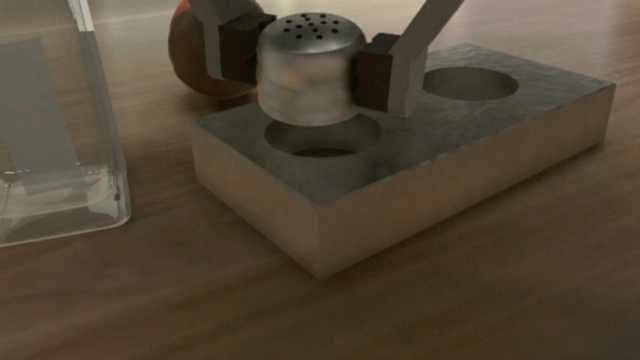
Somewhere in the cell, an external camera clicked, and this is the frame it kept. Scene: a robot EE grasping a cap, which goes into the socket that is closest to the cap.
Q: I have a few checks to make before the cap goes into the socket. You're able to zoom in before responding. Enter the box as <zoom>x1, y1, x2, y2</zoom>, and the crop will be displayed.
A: <zoom>180, 0, 410, 230</zoom>
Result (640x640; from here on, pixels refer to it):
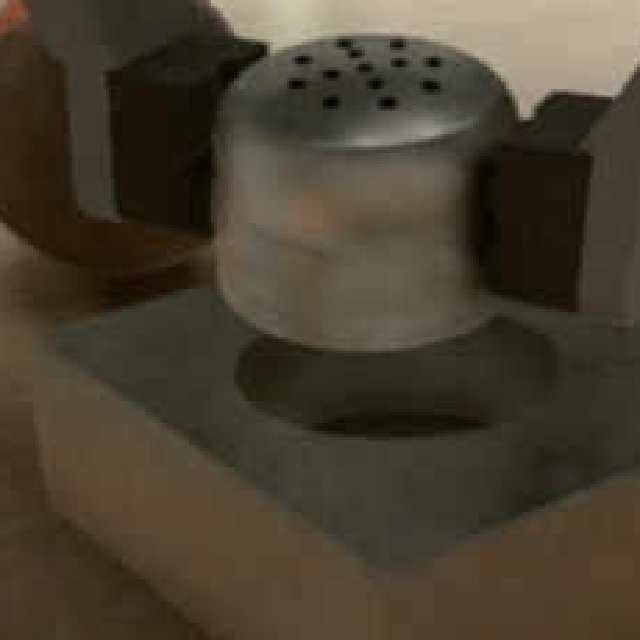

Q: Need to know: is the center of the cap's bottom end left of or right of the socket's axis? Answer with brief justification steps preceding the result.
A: Bottom at [370, 265], socket at [398, 364]
Gap along the axis ≈ 6.0 mm
Pushed straight in, it lands at [372, 318]
Its miss has a component of 24.4 px left
Scale that way ≈ 9.51 px/mm
Offset = 24.4 / 9.51 = 2.6 mm
Answer: left

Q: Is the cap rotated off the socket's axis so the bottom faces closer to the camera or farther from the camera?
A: farther

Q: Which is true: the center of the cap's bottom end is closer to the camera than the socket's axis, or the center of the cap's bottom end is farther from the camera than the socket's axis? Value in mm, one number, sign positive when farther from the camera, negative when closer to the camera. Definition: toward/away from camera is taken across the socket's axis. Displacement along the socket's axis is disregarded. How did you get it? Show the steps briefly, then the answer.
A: Bottom at [370, 265], socket at [398, 364]
Gap along the axis ≈ 6.0 mm
Pushed straight in, it lands at [372, 318]
Its miss has a component of 47.2 px farther from the camera
Scale that way ≈ 3.8 px/mm
Offset = 47.2 / 3.8 = 12.4 mm
Answer: 12.4
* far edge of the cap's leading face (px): [369, 191]
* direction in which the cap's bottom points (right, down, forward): [0.02, 0.78, 0.63]
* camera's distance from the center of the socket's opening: 17.0 cm
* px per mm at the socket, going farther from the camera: 4.0
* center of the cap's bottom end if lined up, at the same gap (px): [396, 309]
